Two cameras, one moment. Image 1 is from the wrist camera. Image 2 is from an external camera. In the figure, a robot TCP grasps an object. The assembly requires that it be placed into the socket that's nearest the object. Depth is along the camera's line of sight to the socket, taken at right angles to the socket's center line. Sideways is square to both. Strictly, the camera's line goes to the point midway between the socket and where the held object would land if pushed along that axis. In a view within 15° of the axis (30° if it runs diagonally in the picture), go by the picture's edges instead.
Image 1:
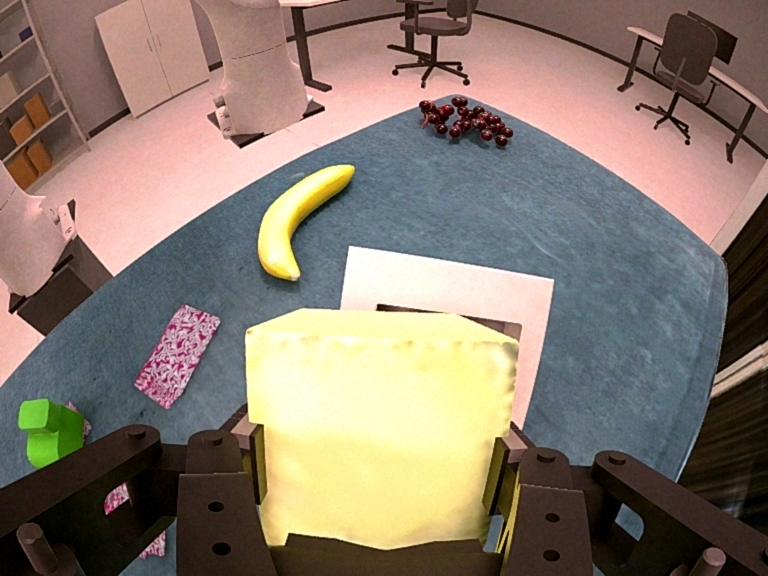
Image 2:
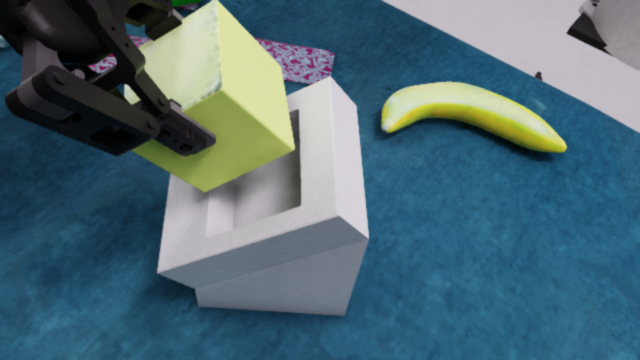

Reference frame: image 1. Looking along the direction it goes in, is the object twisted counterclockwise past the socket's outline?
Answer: Yes.
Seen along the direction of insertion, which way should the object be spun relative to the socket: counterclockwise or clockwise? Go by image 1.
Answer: It should be spun clockwise.
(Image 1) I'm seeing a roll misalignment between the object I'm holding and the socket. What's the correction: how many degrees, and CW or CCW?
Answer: 6.0° CW
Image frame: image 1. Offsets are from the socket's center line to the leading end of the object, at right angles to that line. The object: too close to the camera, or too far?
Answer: Too close
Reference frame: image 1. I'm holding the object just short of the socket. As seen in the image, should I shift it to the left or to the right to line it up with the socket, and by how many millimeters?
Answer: To the right, 30 mm
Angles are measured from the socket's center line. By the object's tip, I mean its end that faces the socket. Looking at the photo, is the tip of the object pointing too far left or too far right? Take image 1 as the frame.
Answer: It's pointing too far left.
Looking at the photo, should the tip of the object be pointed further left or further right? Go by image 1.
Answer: It should be pointed further right.
